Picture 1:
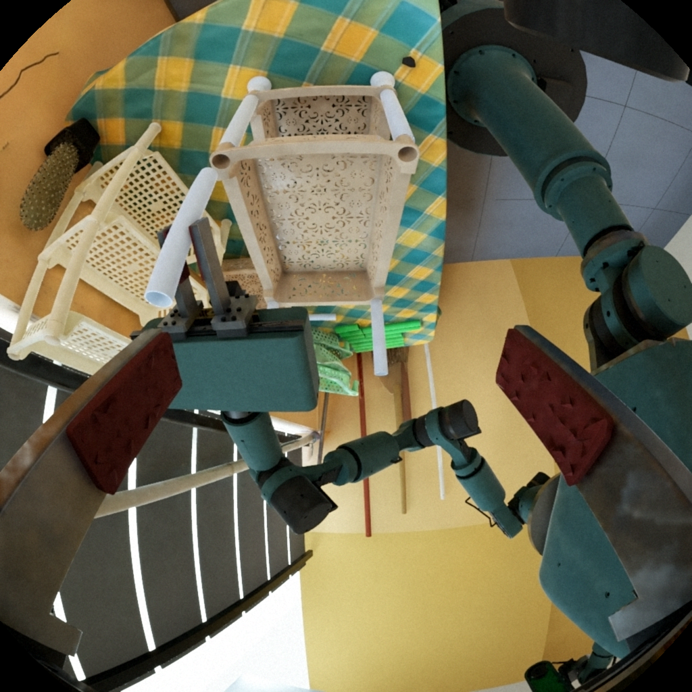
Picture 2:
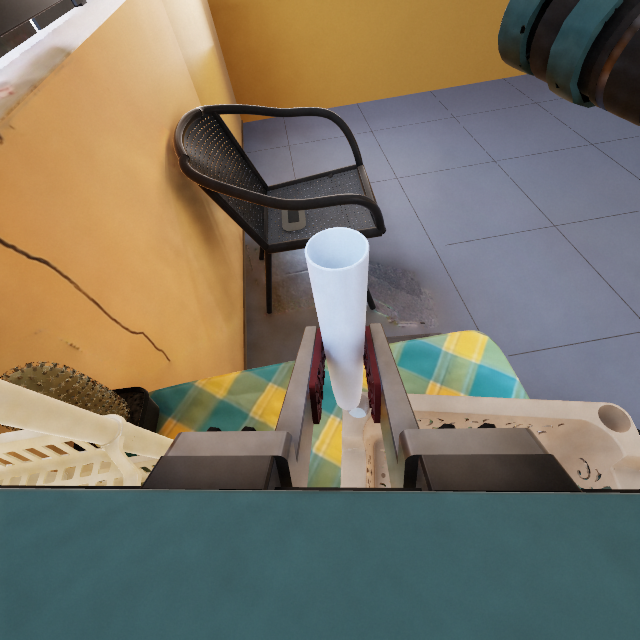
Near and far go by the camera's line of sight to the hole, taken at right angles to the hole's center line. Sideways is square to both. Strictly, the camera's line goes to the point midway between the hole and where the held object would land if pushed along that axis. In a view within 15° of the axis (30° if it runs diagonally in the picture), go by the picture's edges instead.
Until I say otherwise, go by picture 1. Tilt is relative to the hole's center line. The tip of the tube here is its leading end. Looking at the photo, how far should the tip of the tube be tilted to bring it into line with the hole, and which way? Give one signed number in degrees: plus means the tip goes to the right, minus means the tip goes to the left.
-3°
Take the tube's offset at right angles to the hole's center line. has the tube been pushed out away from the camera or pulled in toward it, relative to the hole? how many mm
pushed out away from the camera, 4.3 mm
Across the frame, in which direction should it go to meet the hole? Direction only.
right
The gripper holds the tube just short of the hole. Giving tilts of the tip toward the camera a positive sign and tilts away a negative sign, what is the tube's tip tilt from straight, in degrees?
-2°
